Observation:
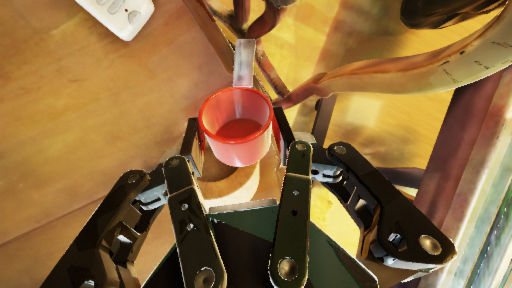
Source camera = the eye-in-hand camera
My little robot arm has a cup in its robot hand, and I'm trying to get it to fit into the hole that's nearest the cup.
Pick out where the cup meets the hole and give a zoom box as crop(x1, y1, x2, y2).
crop(160, 70, 340, 250)
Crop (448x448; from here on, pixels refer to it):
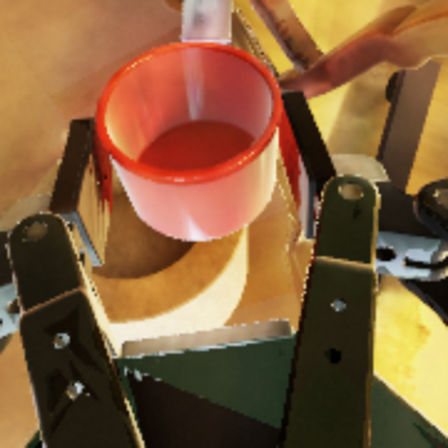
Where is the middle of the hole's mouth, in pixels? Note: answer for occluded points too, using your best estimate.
(134, 211)
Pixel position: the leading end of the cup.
(201, 175)
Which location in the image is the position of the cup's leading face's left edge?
(129, 195)
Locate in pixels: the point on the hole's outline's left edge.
(60, 231)
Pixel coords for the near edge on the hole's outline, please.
(147, 276)
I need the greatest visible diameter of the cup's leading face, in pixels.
147
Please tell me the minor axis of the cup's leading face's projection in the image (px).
120
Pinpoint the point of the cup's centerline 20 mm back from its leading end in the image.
(194, 137)
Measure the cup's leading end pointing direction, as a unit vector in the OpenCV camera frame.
[0.04, 0.56, 0.83]
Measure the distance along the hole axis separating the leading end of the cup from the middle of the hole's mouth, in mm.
10.7
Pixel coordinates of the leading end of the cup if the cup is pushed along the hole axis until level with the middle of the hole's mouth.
(204, 193)
